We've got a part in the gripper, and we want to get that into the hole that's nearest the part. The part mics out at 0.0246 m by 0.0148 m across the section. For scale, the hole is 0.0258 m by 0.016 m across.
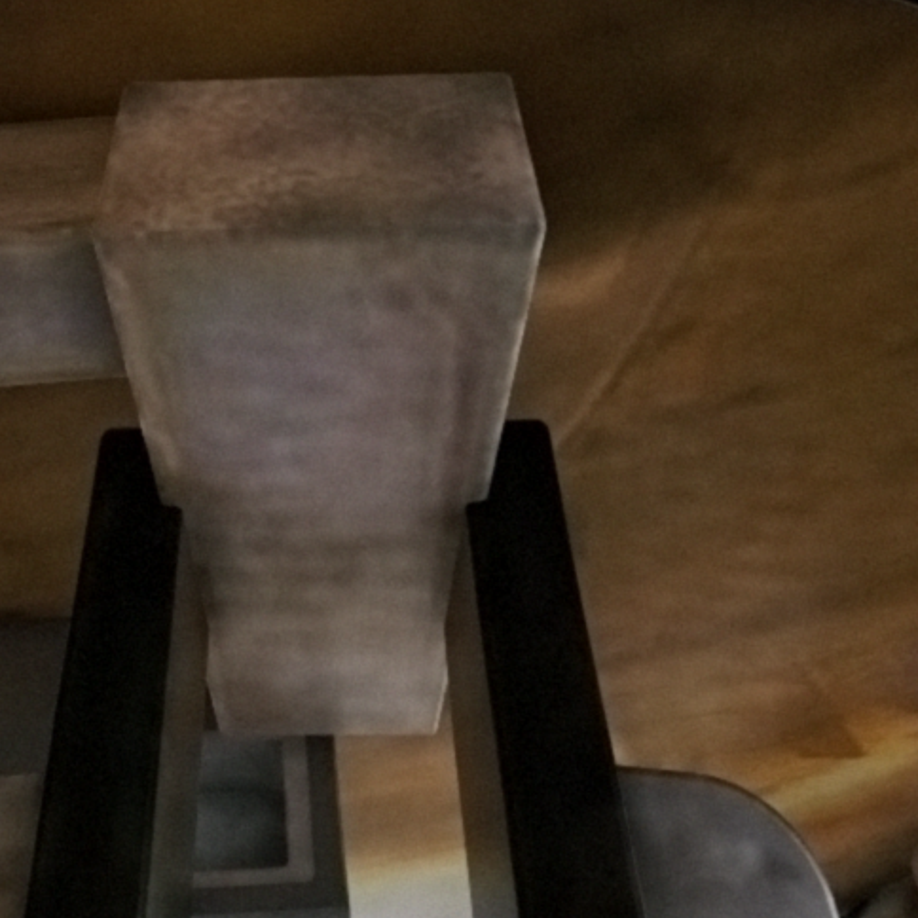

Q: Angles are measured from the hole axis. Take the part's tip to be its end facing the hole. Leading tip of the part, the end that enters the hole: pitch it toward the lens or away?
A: Toward the lens
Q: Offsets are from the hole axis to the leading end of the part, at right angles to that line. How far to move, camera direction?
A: 7.1 mm toward the camera.
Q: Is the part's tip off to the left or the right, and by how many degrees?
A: The right, 1.9°
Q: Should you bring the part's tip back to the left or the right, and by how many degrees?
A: The left, 1.9°
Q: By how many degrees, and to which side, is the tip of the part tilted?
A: 1.9° to the right
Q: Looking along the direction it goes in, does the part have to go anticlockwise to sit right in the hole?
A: Yes
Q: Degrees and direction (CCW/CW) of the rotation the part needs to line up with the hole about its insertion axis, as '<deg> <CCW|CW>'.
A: 3.7 CCW
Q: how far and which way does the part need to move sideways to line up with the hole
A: 19.2 mm left
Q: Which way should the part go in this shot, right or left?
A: It should go left.
